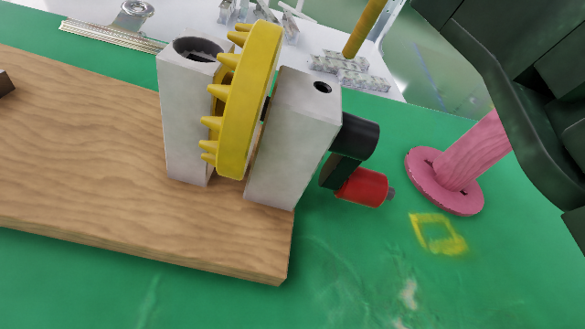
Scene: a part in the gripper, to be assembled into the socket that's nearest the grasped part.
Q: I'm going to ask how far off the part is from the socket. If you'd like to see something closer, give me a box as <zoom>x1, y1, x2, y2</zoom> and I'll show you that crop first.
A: <zoom>270, 20, 410, 160</zoom>
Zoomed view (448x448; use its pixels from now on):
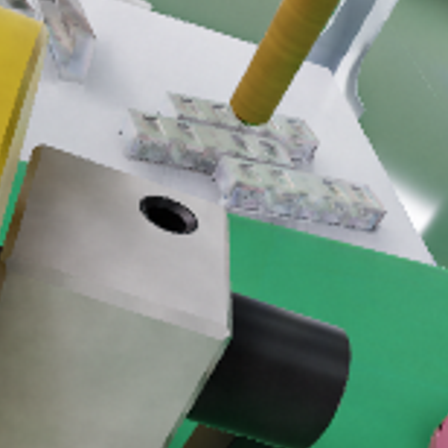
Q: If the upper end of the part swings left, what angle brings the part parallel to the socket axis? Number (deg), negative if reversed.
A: 4
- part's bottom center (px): [246, 116]
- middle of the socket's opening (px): [168, 214]
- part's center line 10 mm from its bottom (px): [293, 31]
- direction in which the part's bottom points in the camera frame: [-0.31, 0.52, 0.79]
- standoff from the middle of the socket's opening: 14.8 mm
